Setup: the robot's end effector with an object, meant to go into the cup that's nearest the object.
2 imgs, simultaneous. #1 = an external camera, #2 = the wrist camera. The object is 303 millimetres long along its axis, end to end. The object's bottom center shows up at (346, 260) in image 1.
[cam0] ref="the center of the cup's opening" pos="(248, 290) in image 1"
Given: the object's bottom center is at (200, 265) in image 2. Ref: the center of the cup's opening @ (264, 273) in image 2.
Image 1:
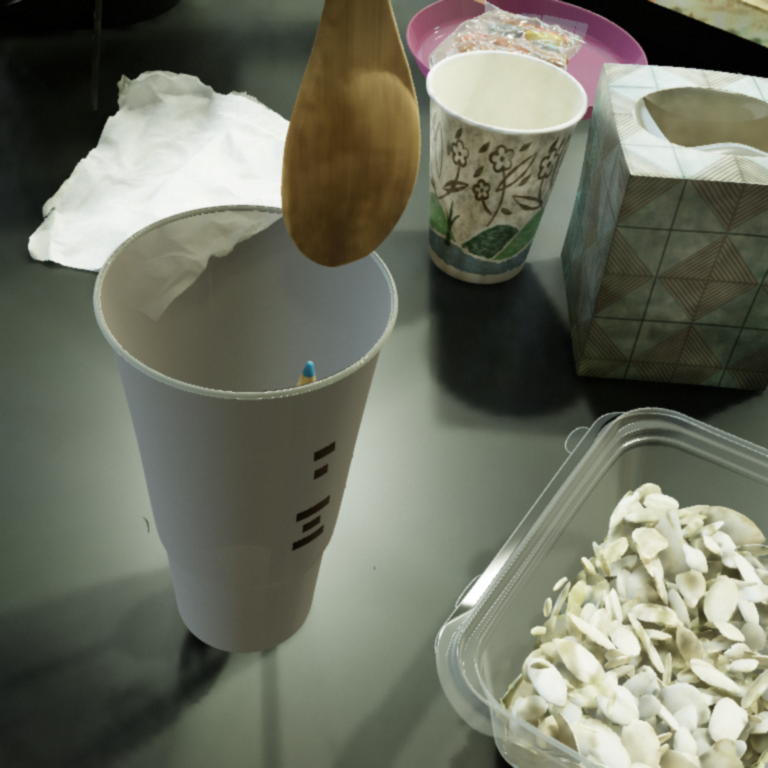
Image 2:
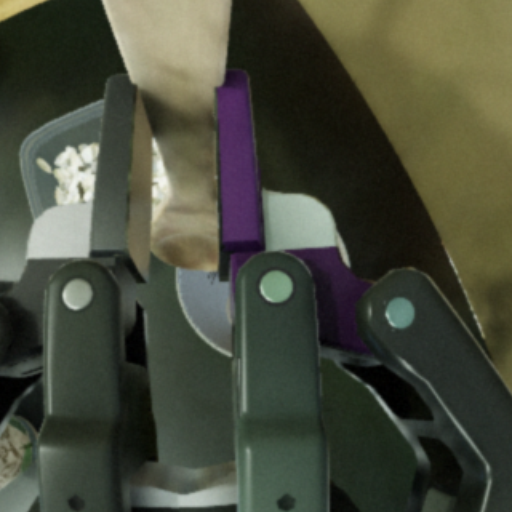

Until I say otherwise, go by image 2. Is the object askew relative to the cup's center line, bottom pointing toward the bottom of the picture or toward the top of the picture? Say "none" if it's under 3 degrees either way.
none
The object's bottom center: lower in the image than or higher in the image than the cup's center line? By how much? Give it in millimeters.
Higher, 4.7 mm
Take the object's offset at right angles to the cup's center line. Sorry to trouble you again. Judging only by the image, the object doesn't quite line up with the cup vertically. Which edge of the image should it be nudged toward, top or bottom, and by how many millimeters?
Bottom, 4.7 mm
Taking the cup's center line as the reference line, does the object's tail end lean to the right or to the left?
Right
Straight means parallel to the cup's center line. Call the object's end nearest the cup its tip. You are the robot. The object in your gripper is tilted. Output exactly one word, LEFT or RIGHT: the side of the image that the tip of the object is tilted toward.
LEFT
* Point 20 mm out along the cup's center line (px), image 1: (248, 240)
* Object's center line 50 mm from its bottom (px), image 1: (346, 131)
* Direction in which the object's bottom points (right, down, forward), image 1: [-0.03, 0.70, 0.71]
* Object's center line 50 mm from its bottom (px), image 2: (196, 243)
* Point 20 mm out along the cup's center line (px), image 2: (266, 266)
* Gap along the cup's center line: 2.9 mm
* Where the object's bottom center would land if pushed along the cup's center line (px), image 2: (200, 266)
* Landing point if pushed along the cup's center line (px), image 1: (346, 267)
